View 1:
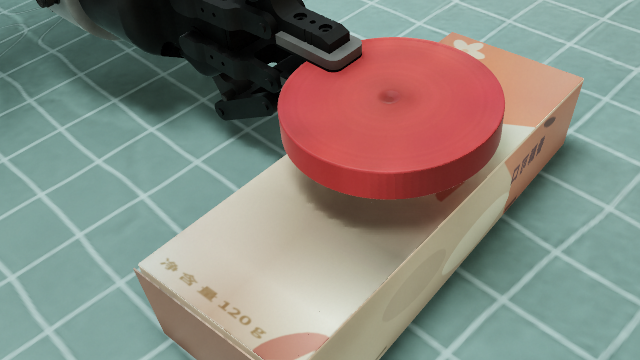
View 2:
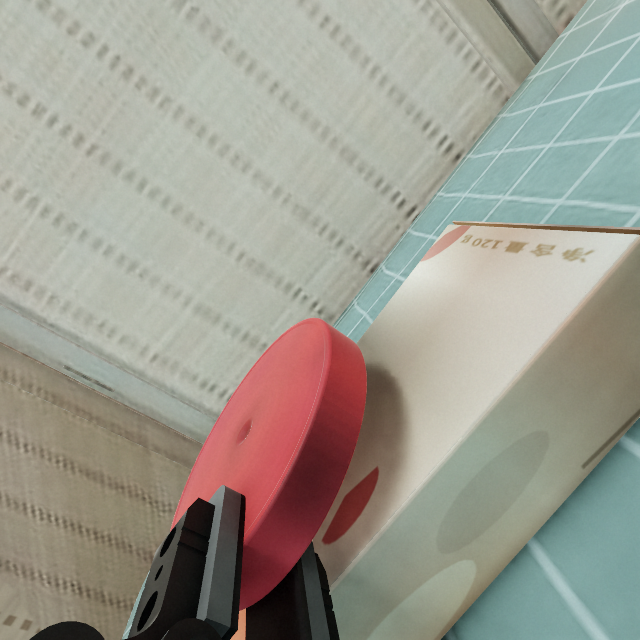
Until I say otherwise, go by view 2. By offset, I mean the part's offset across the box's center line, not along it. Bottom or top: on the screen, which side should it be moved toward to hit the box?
top
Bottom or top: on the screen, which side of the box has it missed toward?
bottom
